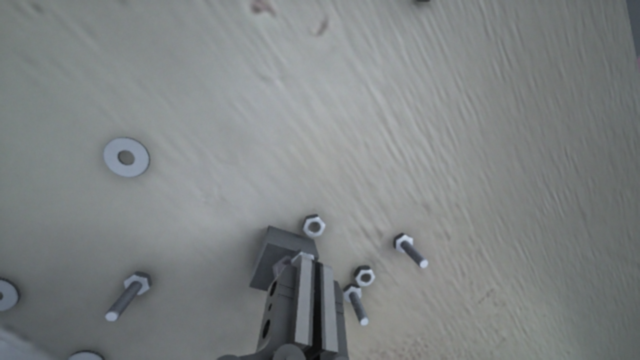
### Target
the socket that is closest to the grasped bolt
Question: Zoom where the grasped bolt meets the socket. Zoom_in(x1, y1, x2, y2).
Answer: zoom_in(240, 210, 340, 310)
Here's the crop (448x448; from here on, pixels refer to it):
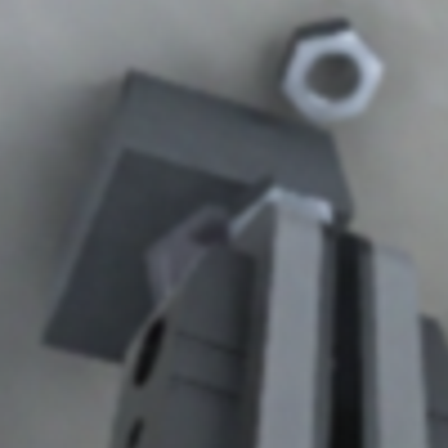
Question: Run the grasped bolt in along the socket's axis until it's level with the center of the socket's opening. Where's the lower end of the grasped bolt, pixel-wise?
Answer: [276, 211]
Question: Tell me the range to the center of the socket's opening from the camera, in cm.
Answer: 14.4 cm
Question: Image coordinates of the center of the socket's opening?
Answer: [219, 272]
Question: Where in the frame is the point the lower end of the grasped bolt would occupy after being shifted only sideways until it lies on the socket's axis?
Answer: [219, 280]
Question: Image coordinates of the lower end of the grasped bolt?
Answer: [277, 219]
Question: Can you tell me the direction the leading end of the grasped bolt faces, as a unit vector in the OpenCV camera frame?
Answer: [-0.20, -0.26, 0.94]
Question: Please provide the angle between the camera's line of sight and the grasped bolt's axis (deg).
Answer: 34
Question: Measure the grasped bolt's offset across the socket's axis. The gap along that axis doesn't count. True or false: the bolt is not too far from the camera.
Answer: True
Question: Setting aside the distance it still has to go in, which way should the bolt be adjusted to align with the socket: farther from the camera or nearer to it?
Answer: Farther
